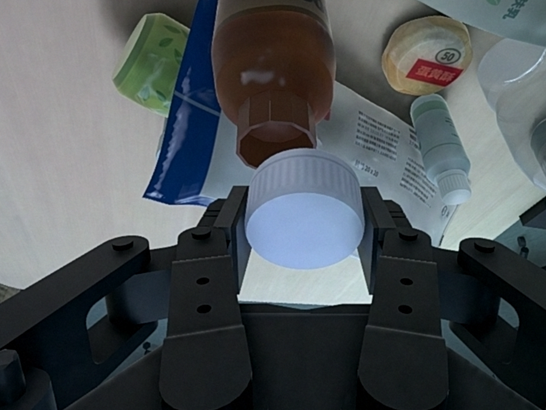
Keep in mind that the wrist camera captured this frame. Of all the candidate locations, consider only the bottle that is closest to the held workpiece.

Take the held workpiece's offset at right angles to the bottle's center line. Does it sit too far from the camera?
No.
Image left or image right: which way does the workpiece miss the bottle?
Image right
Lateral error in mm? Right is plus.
10 mm
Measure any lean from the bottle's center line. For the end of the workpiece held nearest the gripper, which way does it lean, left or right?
left
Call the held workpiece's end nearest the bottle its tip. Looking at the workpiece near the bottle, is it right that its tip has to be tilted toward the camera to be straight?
Yes
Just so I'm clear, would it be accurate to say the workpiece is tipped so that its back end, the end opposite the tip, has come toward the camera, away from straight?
Yes
